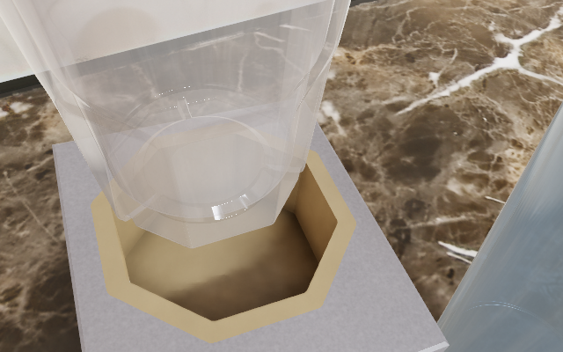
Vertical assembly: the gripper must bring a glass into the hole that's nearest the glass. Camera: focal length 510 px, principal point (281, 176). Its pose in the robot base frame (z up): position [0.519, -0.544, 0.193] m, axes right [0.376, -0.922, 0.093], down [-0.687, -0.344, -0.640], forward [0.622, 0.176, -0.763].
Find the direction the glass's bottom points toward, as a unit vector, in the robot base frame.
[0.03, -0.05, -1.00]
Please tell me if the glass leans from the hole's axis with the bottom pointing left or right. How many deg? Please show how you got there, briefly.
Bottom at (205, 164)
50 mm back along its center line: (189, 39)
If it were straight, that would be at (201, 39)
The difference has a component of 11.7 px left
At about 3.88 px/mm, that's 11.7 / 3.88 = 3.0 mm
Its top leans asin(3.0 / 50) = 3° that way, so its bottom points right
Final answer: Right, 3°
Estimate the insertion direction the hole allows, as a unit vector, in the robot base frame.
[0.00, 0.00, -1.00]
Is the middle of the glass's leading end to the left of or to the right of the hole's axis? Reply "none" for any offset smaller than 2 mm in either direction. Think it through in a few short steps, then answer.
Bottom at (205, 164), hole at (225, 213)
Gap along the axis ≈ 5.0 mm
Pushed straight in, it lands at (205, 174)
Its miss has a component of 19.8 px left
Scale that way ≈ 3.02 px/mm
Offset = 19.8 / 3.02 = 6.6 mm
Final answer: Left
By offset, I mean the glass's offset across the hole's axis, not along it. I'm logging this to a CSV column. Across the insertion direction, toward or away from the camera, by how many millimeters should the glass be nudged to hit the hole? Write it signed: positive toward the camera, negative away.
16.7
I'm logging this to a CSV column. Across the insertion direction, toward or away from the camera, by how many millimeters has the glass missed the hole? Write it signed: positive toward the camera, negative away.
-16.7
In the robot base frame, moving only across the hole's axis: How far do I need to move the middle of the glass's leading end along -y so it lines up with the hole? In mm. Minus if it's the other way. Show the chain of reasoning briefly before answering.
Move right ≈ 6.6 mm, along [0.46, -0.89, 0.00]
Move to the far side ≈ -16.7 mm, along [0.89, 0.46, 0.00]
y: 6.6 × -0.89 + -16.7 × 0.46 = -13.6 mm
Final answer: 13.6
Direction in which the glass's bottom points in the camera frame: [-0.03, 0.64, 0.77]
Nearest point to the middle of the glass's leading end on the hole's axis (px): (225, 204)
